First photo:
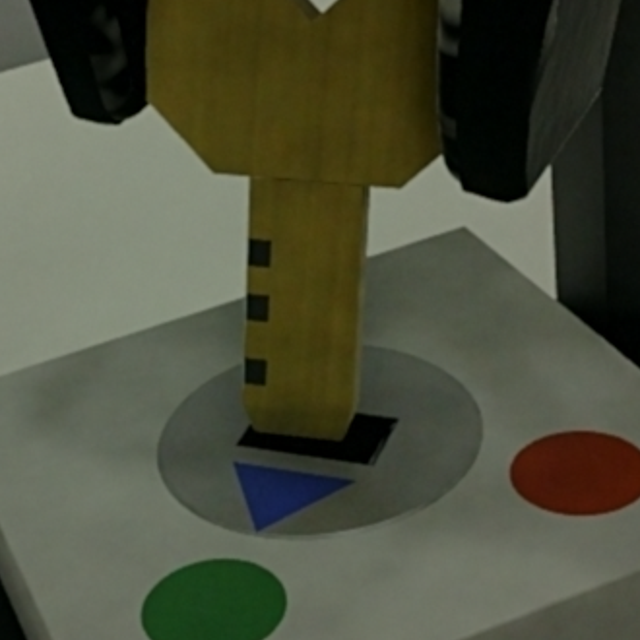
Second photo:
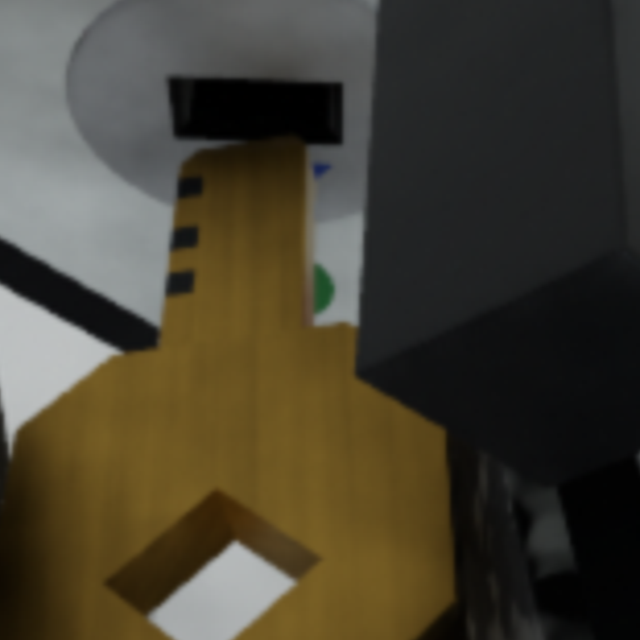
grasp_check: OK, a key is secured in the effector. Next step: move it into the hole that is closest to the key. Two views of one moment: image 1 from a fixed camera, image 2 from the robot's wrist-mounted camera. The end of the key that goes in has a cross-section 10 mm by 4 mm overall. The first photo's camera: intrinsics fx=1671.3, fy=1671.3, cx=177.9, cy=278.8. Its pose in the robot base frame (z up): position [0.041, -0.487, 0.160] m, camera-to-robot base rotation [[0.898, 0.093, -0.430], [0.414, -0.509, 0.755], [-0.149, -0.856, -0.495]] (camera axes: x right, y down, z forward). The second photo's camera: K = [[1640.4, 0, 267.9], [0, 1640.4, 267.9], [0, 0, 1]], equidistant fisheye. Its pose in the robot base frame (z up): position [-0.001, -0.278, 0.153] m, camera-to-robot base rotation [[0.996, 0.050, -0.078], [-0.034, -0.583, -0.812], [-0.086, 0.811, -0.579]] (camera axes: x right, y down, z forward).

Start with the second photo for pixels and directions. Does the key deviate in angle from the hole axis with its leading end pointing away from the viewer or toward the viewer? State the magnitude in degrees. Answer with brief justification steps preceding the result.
If it were straight, the key would be seen about 51° from end-on
It's seen about 36° from end-on
Its tail end leans 51 - 36 = 15° toward the viewer, so its leading end points away from the viewer
Answer: Away, 15°

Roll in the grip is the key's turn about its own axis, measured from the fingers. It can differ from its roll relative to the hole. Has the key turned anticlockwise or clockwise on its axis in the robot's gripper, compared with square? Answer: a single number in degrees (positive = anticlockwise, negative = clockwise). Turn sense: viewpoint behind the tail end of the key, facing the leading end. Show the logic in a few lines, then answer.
Across its leading end, its midline runs from [193, 160] to [305, 142]
Square in the fingers, that would run from [191, 148] to [306, 153]
So it's rolled about 15° anticlockwise
Answer: 15

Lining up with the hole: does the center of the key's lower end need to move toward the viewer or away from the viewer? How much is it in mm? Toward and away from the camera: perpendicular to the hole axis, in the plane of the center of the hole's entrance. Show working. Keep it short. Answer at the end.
The second photo: leading end at [248, 151], hole at [256, 111]
The first photo: leading end at [299, 433], hole at [317, 432]
Let g be the gap along the axis, d the offset away from the second photo's camera, and s the offset to the right in the second photo
s ≈ -0.2 mm
In the second photo it looks 3.2 mm out along the axis: 0.76 g + 0.65 d = 3.2
In the first photo it looks 0.1 mm out along the axis: 0.81 g - 0.49 d - 0.31 s = 0.1
Solving: g = 1.8 mm, d = 2.9 mm
Answer: Toward, 2.9 mm

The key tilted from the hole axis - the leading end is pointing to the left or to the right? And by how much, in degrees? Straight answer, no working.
Left, 2°

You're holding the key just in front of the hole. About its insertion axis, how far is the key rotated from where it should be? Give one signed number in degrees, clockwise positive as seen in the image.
-11°

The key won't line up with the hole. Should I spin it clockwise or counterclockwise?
Spin it 11° clockwise.
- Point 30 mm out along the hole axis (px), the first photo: [278, 138]
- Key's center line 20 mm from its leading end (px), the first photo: [308, 220]
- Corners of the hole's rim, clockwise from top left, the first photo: [269, 405], [390, 421], [368, 460], [244, 442]
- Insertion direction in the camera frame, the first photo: [0.15, 0.86, 0.50]
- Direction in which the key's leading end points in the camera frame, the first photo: [-0.02, 0.95, 0.32]
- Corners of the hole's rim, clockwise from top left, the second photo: [176, 81], [333, 88], [334, 139], [182, 133]
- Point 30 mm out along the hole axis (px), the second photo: [215, 450]
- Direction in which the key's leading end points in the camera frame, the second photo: [0.03, -0.64, 0.76]
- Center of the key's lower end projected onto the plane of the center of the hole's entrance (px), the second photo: [251, 133]
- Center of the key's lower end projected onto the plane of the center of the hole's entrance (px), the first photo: [301, 448]

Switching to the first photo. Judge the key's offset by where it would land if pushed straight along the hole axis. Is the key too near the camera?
Yes

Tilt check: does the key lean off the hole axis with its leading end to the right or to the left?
Left

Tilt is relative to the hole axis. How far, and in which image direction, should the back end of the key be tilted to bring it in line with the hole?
9° to the left
